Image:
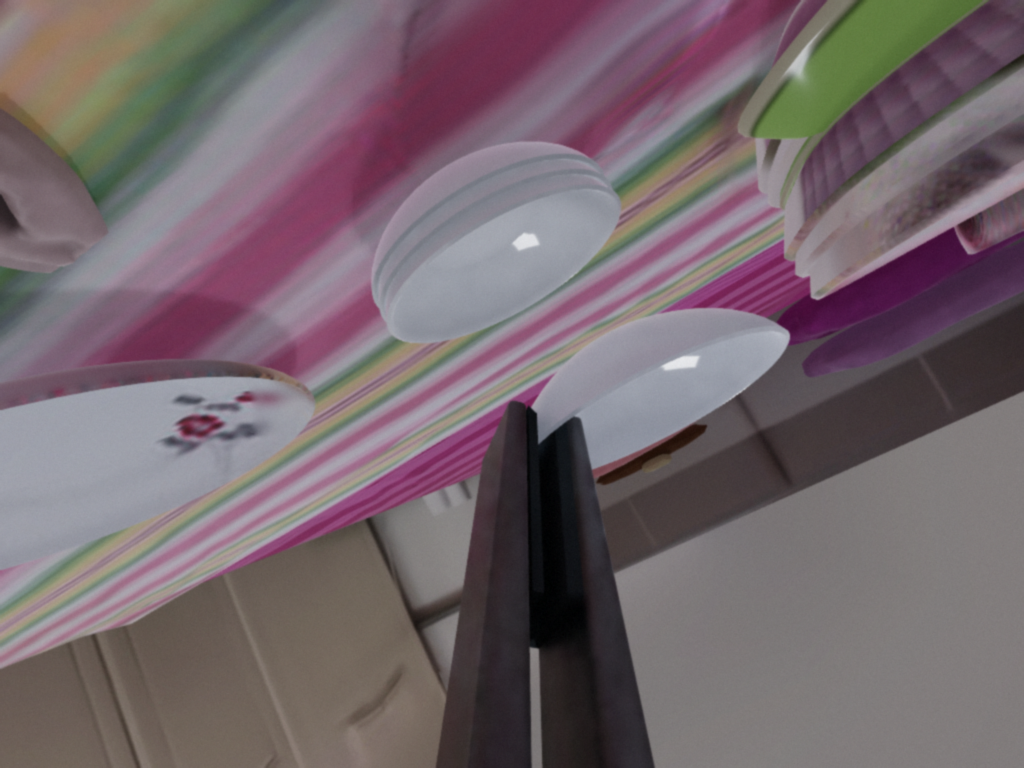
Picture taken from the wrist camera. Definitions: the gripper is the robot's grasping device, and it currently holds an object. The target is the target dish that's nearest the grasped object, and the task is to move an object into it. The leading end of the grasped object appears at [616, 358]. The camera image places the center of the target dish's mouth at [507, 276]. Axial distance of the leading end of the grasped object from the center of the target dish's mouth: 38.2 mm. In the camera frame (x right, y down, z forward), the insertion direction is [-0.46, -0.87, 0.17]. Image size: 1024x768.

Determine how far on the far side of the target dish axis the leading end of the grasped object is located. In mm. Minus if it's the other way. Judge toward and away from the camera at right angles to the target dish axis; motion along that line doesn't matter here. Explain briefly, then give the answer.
Leading end at [616, 358], target dish at [507, 276]
Gap along the axis ≈ 38.2 mm
Pushed straight in, it lands at [552, 247]
Its miss has a component of 1.8 px nearer to the camera
Scale that way ≈ 1.19 px/mm
Offset = 1.8 / 1.19 = 1.5 mm
=> -1.5
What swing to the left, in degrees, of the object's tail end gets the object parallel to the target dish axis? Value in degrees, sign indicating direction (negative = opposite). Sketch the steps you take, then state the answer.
Leading end at [616, 358]
10 mm back along its center line: [633, 387]
If it were straight, that would be at [634, 388]
The difference has a component of 0.7 px to the left
At about 3.65 px/mm, that's 0.7 / 3.65 = 0.2 mm
Its tail end leans asin(0.2 / 10) = 1° that way, so its leading end points to the right
=> -1
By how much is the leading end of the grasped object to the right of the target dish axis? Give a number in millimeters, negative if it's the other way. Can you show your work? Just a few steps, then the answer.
Leading end at [616, 358], target dish at [507, 276]
Gap along the axis ≈ 38.2 mm
Pushed straight in, it lands at [552, 247]
Its miss has a component of 53.6 px to the right
Scale that way ≈ 3.36 px/mm
Offset = 53.6 / 3.36 = 16.0 mm
=> +16.0
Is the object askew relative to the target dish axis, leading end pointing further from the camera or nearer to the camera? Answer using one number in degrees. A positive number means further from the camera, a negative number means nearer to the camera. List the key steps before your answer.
If it were straight, the object would be seen about 83° from end-on
It's seen about 70° from end-on
Its tail end leans 83 - 70 = 13° nearer to the camera, so its leading end points further from the camera
=> +13
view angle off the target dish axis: 70 degrees
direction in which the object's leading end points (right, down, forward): [-0.39, -0.84, 0.38]
